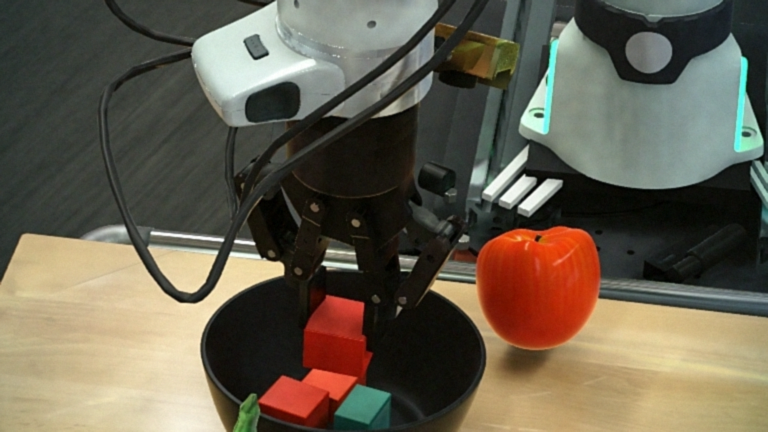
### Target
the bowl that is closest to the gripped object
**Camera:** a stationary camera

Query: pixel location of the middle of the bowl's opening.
(343, 348)
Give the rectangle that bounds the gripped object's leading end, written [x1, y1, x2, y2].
[302, 330, 378, 379]
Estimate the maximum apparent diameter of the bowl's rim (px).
275 px
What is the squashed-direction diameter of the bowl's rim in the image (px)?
158 px
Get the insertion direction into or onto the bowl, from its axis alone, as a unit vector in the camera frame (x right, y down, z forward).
[-0.05, 0.84, 0.54]
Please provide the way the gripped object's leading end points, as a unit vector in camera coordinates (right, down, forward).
[-0.05, 0.81, 0.58]
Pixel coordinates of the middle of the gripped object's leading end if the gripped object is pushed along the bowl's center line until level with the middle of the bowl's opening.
(340, 356)
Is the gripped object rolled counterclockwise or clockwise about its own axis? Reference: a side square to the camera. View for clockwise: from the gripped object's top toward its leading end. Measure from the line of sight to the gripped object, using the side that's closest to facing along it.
clockwise
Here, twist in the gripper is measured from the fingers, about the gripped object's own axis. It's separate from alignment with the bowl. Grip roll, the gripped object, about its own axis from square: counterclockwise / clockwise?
counterclockwise
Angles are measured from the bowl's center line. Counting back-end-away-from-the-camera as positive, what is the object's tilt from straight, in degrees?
-3 degrees
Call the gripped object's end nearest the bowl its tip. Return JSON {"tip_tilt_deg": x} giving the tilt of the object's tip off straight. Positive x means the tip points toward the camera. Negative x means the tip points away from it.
{"tip_tilt_deg": -3}
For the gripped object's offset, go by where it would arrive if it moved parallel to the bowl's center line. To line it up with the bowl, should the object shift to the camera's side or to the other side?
the other side
